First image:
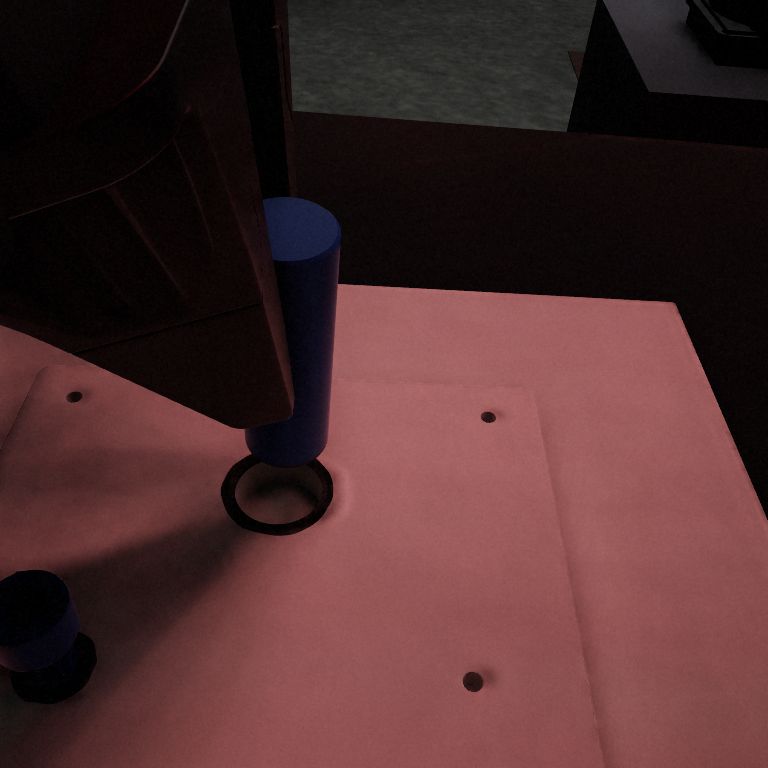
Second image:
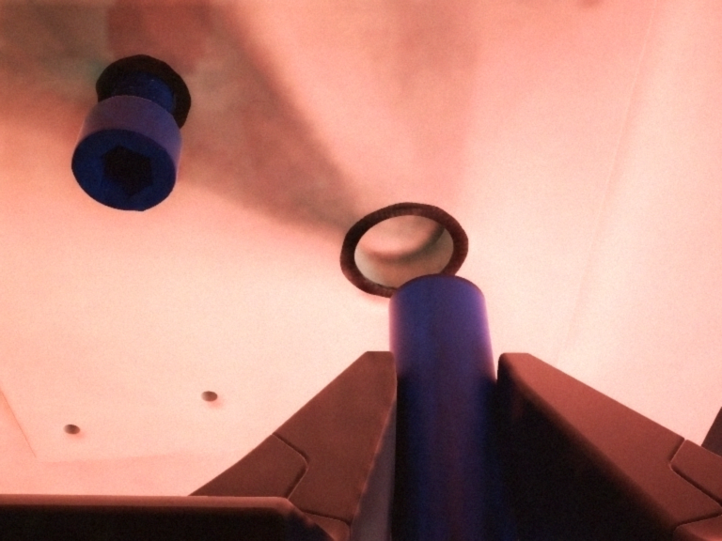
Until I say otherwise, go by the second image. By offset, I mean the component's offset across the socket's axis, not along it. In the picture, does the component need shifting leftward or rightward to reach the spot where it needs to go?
It needs shifting leftward.

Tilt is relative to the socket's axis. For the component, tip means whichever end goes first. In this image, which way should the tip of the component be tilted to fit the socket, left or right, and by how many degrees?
Left, 6 degrees

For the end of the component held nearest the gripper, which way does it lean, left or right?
left

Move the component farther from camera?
No
